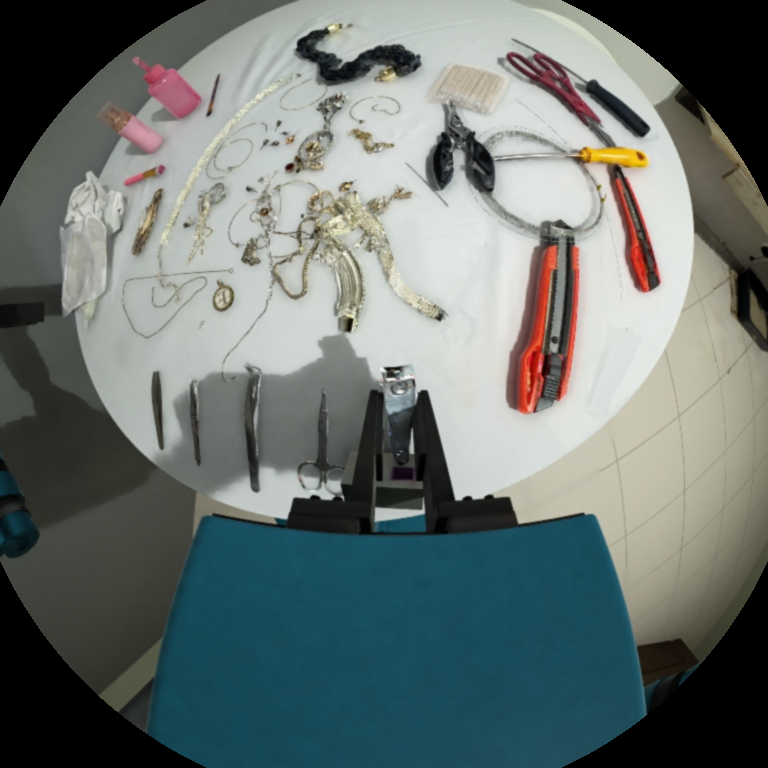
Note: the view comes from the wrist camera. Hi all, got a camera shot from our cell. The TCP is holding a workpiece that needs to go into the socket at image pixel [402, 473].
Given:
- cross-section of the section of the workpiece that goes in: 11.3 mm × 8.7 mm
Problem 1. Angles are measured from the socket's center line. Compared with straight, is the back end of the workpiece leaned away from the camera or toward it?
Toward the camera
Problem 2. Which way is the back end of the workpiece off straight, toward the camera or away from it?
Toward the camera, by 9°.
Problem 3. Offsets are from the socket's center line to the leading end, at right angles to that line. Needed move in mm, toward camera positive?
9.6 mm
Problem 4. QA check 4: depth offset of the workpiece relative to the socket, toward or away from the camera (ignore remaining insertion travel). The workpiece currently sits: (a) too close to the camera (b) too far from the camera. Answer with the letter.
b
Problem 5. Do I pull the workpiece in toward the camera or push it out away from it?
Pull it in toward the camera, 9.6 mm.
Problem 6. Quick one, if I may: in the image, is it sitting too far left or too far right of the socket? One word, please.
left
